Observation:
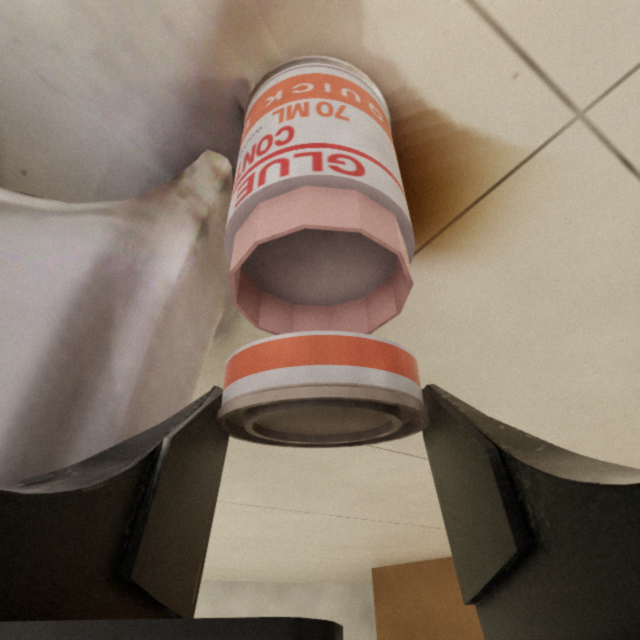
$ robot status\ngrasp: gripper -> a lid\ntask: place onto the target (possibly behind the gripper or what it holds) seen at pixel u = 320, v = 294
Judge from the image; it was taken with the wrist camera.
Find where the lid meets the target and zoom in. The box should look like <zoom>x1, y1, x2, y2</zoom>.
<zoom>40, 140, 420, 520</zoom>
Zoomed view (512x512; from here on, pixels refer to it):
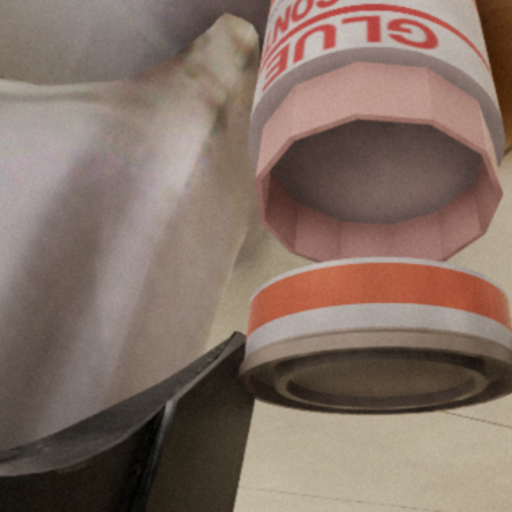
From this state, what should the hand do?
Tilt the lid's back end 8° nearer to the camera, pivoting on its leading end. Shift the lid 0.0239 m nearer to the camera. Then slide it straight on.
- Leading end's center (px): [380, 313]
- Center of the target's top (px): [378, 208]
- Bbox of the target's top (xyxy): [255, 114, 501, 273]
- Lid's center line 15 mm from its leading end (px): [381, 368]
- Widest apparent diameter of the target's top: 246 px
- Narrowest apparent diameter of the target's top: 158 px
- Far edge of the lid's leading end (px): [381, 350]
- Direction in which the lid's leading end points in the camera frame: [-0.02, -0.88, 0.47]
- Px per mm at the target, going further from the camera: 2.6
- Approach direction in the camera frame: [-0.02, -0.81, 0.59]
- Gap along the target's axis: 0.0165 m
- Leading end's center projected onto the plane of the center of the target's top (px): [379, 262]
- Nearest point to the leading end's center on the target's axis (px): [379, 263]
